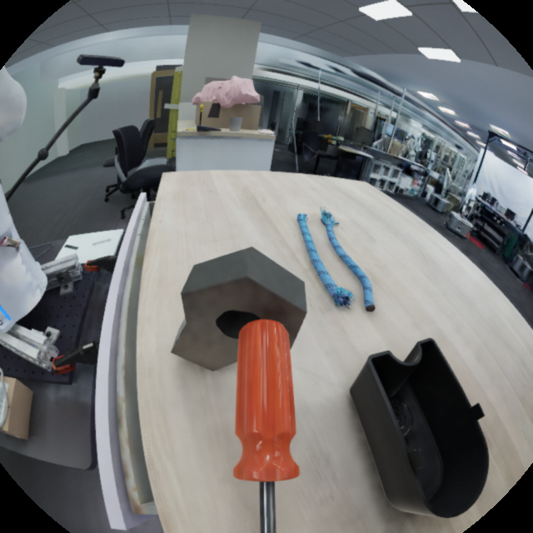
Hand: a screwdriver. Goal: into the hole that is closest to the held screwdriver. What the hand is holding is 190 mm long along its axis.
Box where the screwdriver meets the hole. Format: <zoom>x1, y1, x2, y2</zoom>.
<zoom>100, 240, 370, 510</zoom>
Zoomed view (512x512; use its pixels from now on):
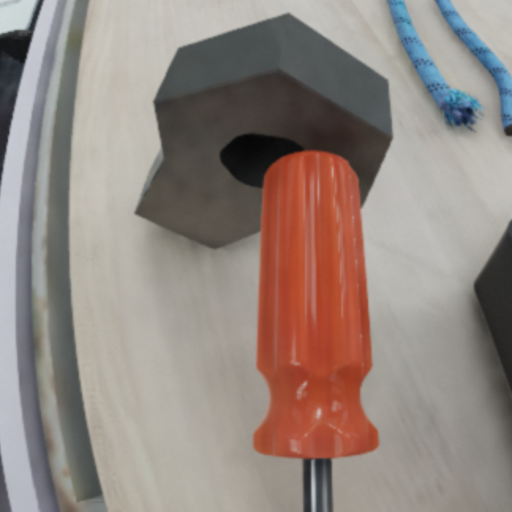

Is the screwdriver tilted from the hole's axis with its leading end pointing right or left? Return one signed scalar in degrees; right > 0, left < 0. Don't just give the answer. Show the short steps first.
Leading end at (310, 169)
50 mm back along its center line: (313, 325)
If it were straight, that would be at (297, 321)
The difference has a component of 17.2 px right
At about 3.87 px/mm, that's 17.2 / 3.87 = 4.4 mm
Its back end leans asin(4.4 / 50) = 5° that way, so its leading end points left
So: -5

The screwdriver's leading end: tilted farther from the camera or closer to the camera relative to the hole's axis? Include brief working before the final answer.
Leading end at (310, 169)
50 mm back along its center line: (313, 325)
If it were straight, that would be at (297, 321)
The difference has a component of 3.3 px farther from the camera
At about 1.0 px/mm, that's 3.3 / 1.0 = 3.3 mm
Its back end leans asin(3.3 / 50) = 4° that way, so its leading end points closer to the camera
So: closer

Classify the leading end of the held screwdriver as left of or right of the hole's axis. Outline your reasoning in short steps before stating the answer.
Leading end at (310, 169), hole at (267, 164)
Gap along the axis ≈ 7.7 mm
Pushed straight in, it lands at (312, 150)
Its miss has a component of 43.1 px right
Scale that way ≈ 2.96 px/mm
Offset = 43.1 / 2.96 = 14.6 mm
So: right

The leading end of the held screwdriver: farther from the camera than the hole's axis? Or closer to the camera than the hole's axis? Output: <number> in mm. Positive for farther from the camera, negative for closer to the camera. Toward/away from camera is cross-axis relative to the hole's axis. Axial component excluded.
-11.0
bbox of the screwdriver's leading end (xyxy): [270, 147, 351, 188]
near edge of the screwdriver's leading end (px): (315, 146)
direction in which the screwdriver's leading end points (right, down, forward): [-0.02, -0.68, 0.73]
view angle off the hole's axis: 54°
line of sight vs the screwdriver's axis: 59°
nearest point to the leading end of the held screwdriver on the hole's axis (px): (264, 182)
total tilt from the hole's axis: 6°
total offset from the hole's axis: 18.3 mm
